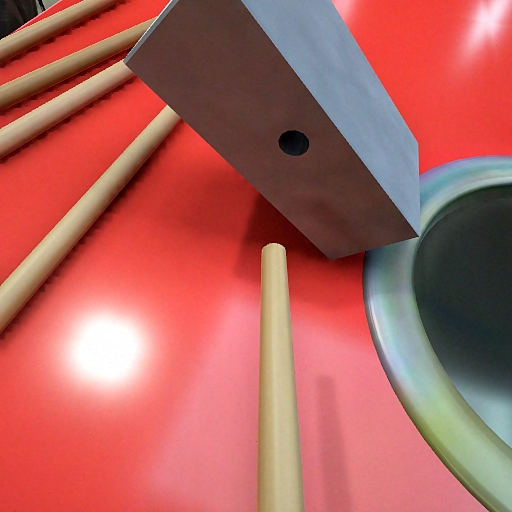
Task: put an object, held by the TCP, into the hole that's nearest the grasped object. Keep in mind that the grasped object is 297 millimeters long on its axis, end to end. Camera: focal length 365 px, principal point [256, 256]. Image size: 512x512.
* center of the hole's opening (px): [293, 143]
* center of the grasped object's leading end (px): [273, 248]
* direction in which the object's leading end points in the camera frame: [0.01, -0.82, 0.57]
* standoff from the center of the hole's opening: 24.8 mm
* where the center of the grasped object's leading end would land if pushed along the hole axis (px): [296, 154]
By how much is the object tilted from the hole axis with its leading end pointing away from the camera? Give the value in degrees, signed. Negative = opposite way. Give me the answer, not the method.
3
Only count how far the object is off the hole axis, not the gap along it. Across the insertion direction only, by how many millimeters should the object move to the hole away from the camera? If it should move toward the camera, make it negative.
-2.8 mm
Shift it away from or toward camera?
Toward
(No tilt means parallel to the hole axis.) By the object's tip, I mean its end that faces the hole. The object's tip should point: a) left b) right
b
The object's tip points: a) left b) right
a
